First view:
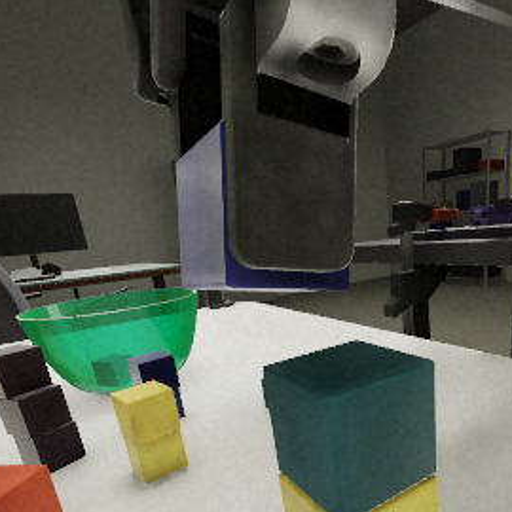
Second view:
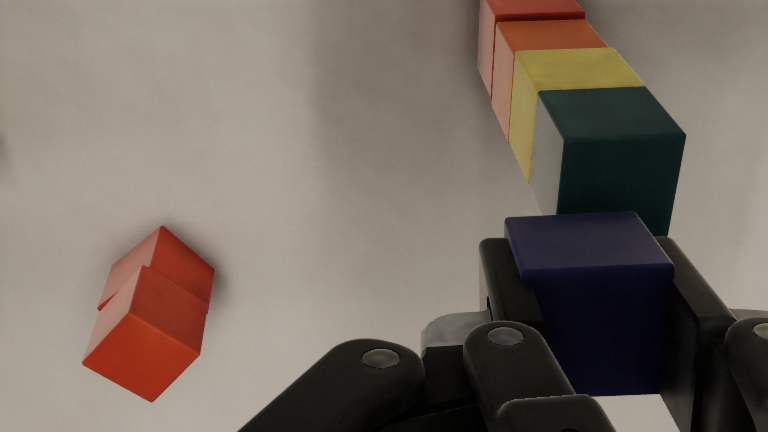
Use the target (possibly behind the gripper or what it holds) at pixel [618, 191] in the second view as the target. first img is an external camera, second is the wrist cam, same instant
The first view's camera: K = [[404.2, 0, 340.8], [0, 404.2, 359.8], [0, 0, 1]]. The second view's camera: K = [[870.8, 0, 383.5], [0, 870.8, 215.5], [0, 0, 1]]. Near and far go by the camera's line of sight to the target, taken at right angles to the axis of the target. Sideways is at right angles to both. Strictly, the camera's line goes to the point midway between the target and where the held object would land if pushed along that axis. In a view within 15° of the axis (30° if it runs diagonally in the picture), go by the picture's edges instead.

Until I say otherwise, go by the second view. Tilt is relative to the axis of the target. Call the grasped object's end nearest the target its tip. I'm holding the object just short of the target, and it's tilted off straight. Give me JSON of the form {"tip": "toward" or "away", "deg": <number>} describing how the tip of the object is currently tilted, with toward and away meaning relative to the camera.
{"tip": "away", "deg": 10.9}

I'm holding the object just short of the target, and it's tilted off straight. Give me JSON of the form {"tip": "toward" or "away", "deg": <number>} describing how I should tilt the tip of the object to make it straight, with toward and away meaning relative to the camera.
{"tip": "toward", "deg": 10.9}

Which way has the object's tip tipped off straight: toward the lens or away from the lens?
Away from the lens, by 10.9°.

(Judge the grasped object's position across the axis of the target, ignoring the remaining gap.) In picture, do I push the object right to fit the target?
Yes

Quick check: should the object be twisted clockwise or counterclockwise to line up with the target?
clockwise

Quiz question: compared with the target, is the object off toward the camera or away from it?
Away from it

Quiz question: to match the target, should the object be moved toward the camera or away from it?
Toward it
